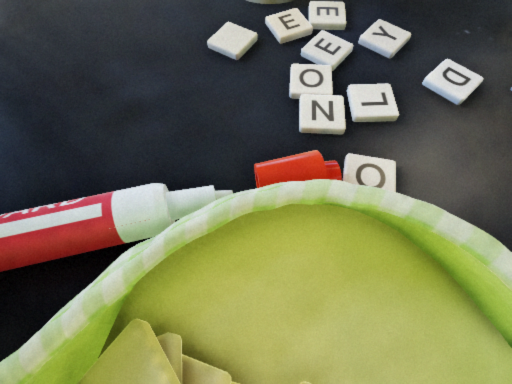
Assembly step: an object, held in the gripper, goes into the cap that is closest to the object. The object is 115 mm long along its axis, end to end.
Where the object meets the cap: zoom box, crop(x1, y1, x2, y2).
crop(160, 120, 310, 270)
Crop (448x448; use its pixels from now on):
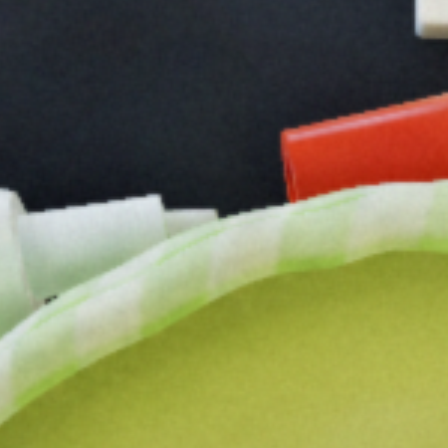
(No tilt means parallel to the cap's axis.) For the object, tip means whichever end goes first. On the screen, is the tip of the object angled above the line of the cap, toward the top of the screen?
Yes
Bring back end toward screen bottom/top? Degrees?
Toward screen top, 2°
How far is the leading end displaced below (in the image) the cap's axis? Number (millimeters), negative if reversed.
0.5
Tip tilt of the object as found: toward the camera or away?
As found, the tip is tilted 4° away from the camera.
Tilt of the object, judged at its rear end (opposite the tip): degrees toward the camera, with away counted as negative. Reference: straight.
4°
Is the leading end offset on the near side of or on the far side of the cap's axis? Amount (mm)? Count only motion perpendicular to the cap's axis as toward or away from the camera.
Can't tell exactly from this view: probably between 2.0 mm to the near side and 18.0 mm to the far side. I'd look again from closer, or from another side.
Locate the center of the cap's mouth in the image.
(293, 199)
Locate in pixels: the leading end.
(217, 217)
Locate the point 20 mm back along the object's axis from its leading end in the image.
(47, 254)
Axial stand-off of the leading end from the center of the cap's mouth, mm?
9.0 mm
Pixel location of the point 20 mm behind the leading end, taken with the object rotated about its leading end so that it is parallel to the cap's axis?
(48, 246)
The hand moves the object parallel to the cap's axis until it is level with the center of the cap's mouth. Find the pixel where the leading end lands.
(293, 204)
